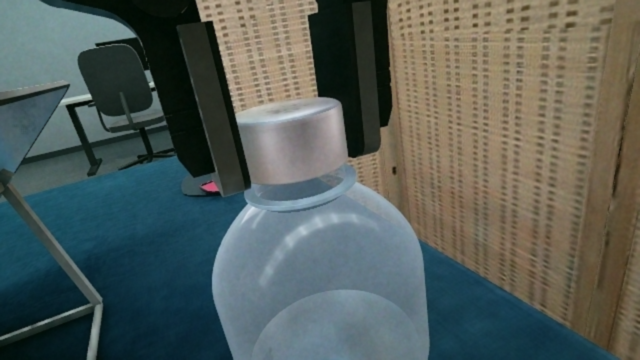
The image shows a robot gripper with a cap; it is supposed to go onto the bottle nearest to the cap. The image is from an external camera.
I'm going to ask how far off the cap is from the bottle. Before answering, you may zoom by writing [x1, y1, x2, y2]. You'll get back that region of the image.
[160, 50, 410, 300]
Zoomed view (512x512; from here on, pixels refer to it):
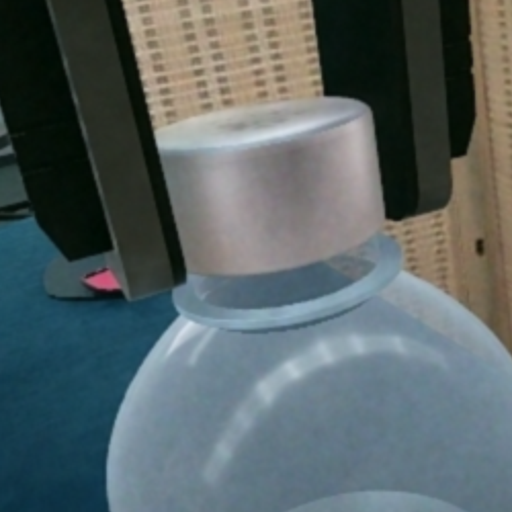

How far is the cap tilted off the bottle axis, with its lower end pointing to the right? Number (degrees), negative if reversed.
-1

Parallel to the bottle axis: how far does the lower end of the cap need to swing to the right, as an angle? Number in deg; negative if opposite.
+1

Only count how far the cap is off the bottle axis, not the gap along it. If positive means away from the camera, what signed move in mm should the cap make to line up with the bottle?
-2 mm

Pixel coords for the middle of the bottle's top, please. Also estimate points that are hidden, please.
(286, 266)

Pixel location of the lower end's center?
(273, 231)

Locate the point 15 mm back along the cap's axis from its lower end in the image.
(252, 120)

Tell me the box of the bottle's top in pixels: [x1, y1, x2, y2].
[171, 226, 402, 319]

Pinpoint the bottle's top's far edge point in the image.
(279, 231)

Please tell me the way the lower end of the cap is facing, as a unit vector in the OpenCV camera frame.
[0.15, 0.92, 0.36]

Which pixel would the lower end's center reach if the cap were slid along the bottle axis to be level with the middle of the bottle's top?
(279, 263)
